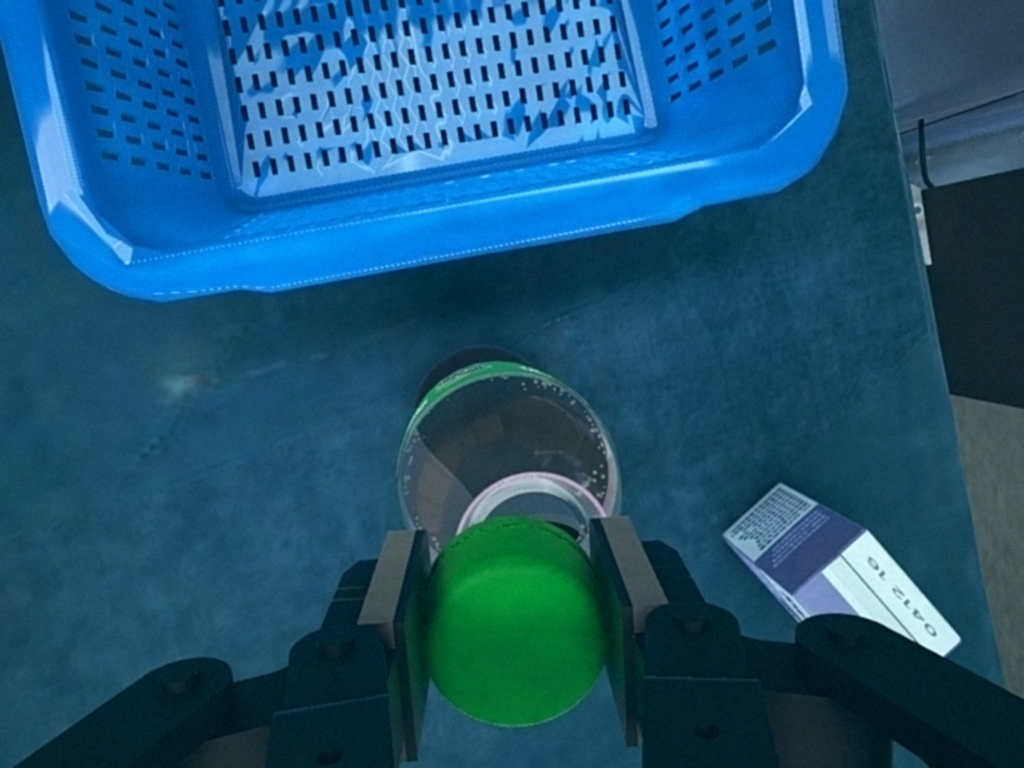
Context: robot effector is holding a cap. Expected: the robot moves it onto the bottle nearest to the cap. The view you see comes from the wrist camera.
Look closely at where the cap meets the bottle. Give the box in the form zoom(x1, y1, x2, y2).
zoom(330, 408, 690, 768)
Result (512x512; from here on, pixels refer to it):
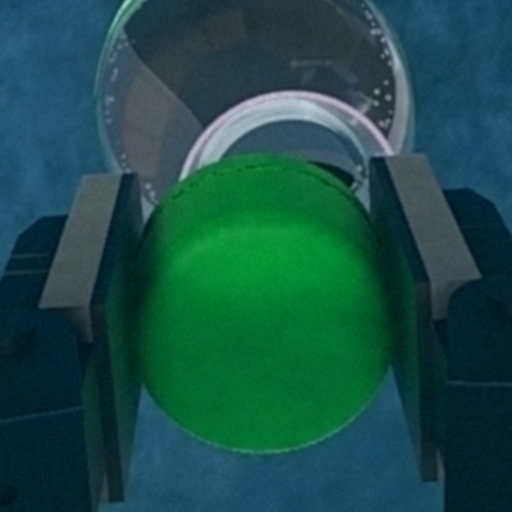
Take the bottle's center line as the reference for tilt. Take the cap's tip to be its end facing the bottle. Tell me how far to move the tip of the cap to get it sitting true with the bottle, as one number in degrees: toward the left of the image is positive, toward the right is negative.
5°
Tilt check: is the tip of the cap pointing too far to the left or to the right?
right
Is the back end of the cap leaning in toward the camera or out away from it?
away
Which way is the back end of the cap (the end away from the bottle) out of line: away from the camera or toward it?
Away from the camera
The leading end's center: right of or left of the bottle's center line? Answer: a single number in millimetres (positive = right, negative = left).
-7
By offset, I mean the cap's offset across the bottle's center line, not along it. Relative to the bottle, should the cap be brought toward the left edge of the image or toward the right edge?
It should be brought toward the right edge.
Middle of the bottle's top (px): [305, 241]
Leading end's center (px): [259, 269]
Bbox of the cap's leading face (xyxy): [135, 153, 382, 380]
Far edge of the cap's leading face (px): [293, 376]
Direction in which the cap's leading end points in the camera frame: [-0.03, -0.22, 0.97]
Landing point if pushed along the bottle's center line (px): [253, 245]
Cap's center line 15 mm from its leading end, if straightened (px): [270, 317]
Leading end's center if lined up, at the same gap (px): [314, 265]
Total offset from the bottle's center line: 7 mm
